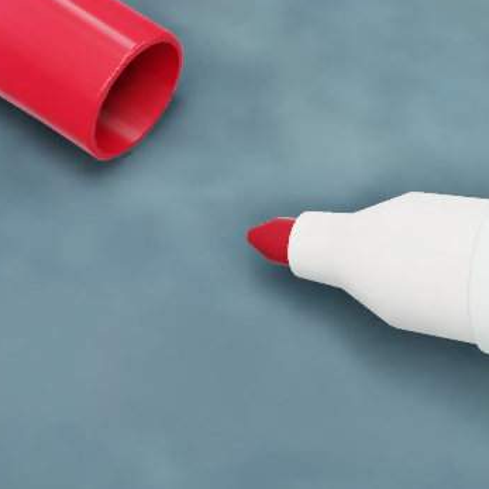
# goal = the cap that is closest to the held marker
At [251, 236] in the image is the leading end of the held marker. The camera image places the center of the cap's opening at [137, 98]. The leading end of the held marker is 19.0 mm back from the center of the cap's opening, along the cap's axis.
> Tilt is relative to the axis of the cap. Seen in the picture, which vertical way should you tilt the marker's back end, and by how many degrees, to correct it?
Down, 21°
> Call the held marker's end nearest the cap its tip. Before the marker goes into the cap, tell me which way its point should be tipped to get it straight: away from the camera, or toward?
Toward
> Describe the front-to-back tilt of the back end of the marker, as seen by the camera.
Leaning toward the camera
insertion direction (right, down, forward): [-0.81, -0.48, 0.32]
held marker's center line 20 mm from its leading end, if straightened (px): [418, 345]
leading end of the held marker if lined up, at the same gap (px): [283, 190]
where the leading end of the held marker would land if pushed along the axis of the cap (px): [105, 140]
